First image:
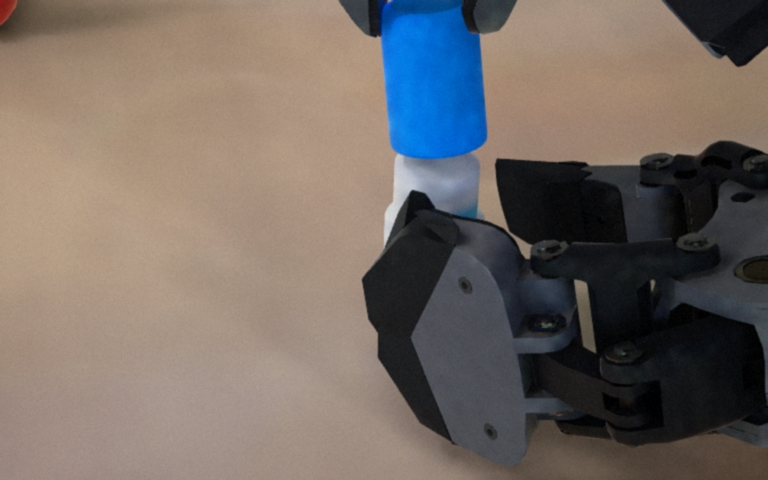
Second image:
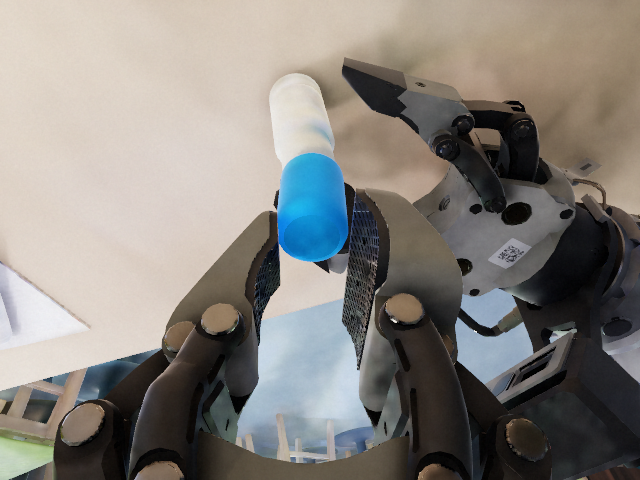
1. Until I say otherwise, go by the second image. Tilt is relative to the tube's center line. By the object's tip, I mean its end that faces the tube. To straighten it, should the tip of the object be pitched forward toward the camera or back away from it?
The tip should be pitched forward toward the camera.

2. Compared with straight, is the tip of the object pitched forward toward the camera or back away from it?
The tip is pitched back away from the camera.

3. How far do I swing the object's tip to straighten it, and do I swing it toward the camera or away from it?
10°, toward the camera

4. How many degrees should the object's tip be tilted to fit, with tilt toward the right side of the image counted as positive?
-6°

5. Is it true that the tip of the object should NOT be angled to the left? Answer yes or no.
no

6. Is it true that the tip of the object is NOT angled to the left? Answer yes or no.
yes
